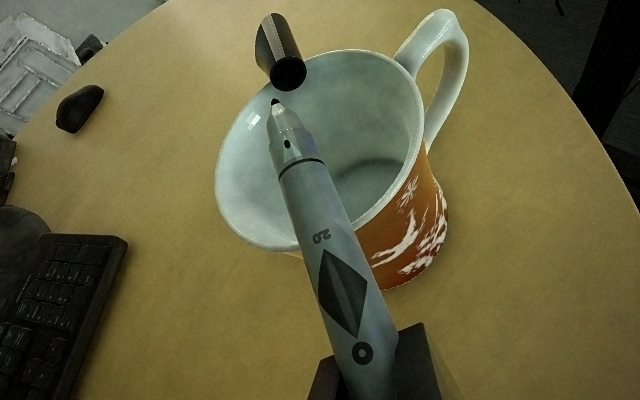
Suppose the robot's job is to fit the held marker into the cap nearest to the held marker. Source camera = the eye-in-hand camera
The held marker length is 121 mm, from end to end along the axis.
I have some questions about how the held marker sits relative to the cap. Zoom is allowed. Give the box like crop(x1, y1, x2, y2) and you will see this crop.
crop(180, 20, 350, 190)
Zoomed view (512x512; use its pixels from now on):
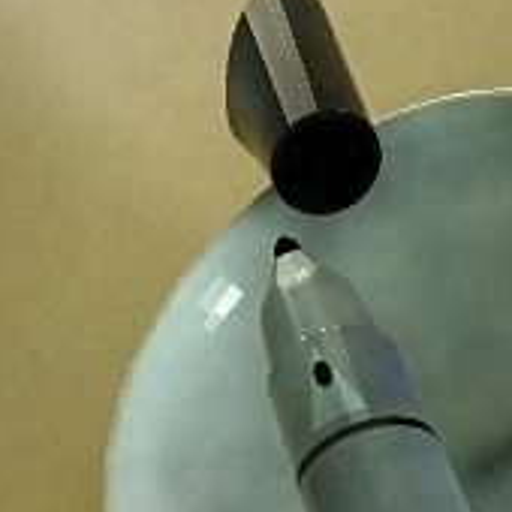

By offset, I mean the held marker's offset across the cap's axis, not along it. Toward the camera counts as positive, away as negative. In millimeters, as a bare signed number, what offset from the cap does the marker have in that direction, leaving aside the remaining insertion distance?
7.6

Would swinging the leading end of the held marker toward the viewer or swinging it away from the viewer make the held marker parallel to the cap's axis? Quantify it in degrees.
4° away

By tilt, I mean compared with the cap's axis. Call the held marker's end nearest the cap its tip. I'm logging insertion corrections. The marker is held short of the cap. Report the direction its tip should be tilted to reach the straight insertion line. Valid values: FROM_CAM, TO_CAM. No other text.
FROM_CAM
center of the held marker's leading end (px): (280, 232)
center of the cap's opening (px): (327, 165)
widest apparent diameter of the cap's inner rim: 100 px
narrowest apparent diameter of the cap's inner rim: 88 px
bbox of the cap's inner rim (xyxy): [278, 117, 374, 209]
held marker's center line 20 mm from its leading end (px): (325, 350)
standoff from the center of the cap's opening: 20.3 mm
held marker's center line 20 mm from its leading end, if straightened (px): (319, 343)
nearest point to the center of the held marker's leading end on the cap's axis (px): (365, 254)
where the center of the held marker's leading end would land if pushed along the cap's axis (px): (248, 140)
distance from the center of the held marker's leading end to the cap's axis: 11.7 mm
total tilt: 4°
